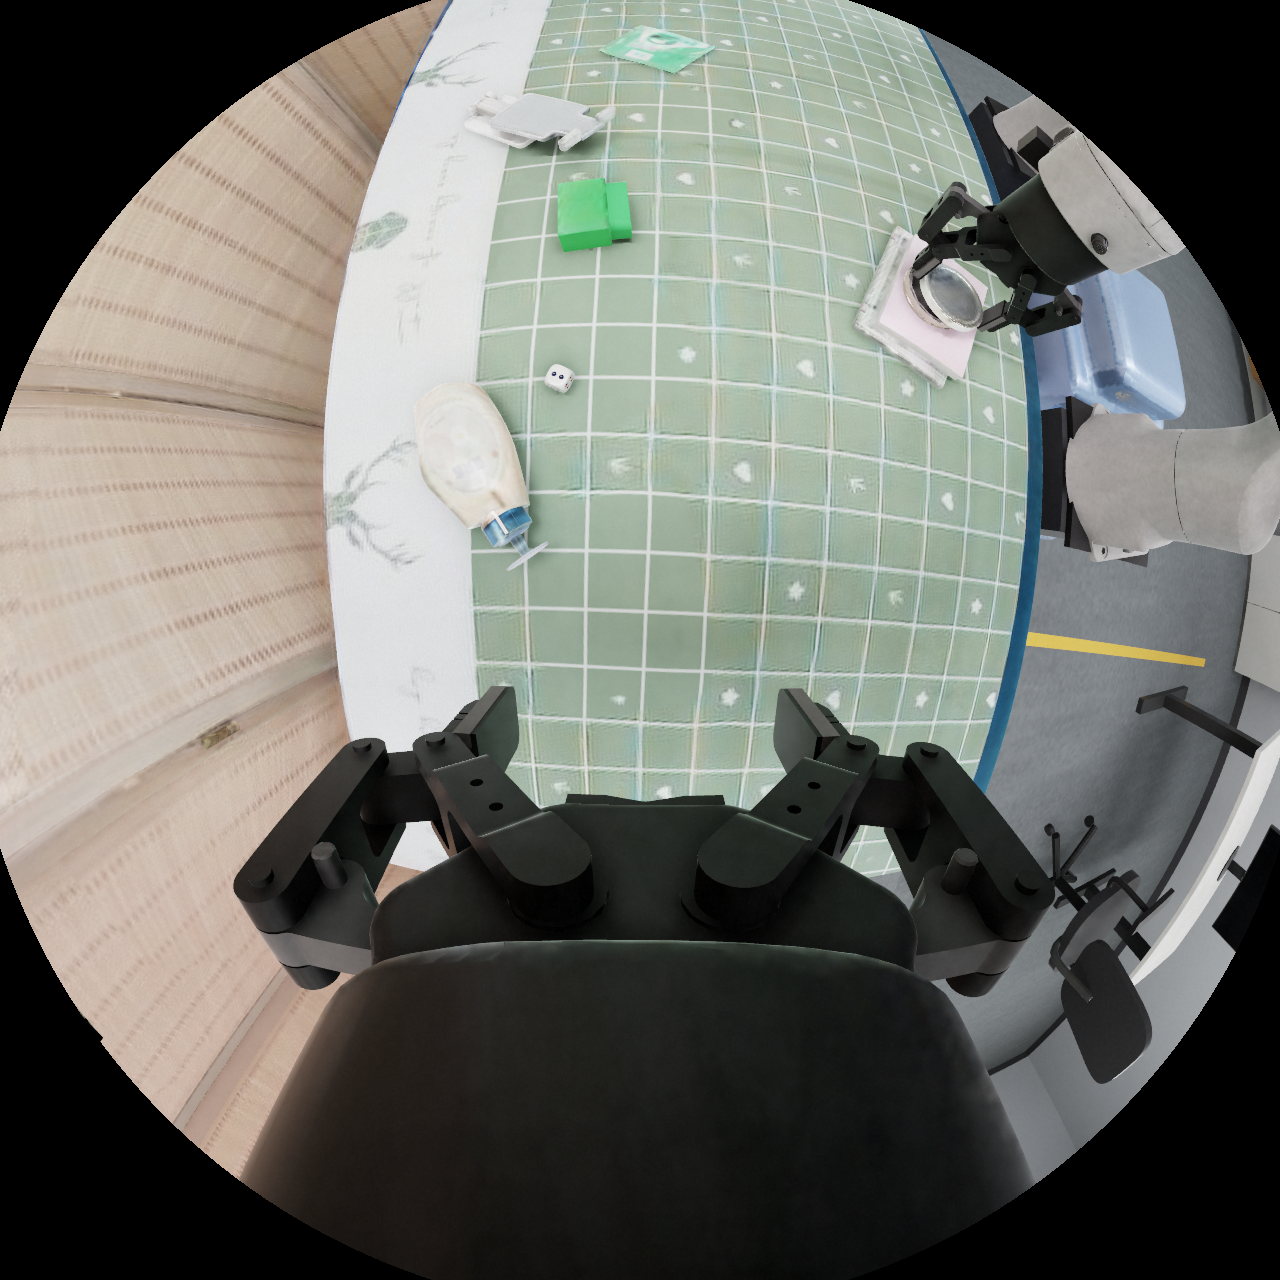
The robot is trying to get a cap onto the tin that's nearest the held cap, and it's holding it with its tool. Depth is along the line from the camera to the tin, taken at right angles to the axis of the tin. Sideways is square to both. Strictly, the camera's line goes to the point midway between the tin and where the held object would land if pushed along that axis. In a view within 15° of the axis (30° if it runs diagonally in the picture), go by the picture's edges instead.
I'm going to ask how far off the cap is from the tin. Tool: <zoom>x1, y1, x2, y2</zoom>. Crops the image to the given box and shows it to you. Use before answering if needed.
<zoom>880, 210, 1030, 360</zoom>
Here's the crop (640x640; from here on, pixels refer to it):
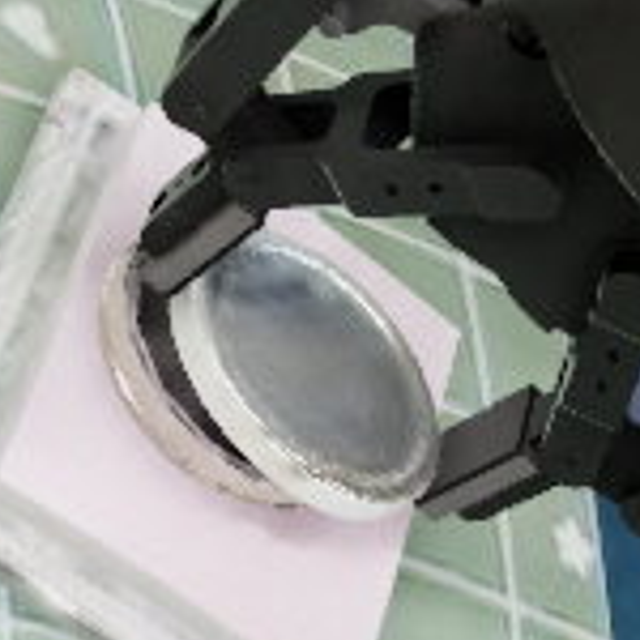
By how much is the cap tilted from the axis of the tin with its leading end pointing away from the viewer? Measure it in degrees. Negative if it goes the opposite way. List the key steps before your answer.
If it were straight, the cap would be seen about 46° from end-on
It's seen about 51° from end-on
Its back end leans 51 - 46 = 5° away from the viewer, so its leading end points toward the viewer
Final answer: -5
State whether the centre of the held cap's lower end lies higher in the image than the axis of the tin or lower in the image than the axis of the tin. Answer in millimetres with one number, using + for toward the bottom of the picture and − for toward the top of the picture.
9.0
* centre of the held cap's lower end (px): (298, 378)
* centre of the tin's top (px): (251, 355)
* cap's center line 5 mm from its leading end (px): (312, 368)
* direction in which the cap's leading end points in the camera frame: [-0.04, -0.18, 0.98]
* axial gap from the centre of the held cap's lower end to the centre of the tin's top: 4.3 mm
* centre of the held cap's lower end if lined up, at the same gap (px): (262, 348)
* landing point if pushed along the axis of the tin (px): (287, 385)
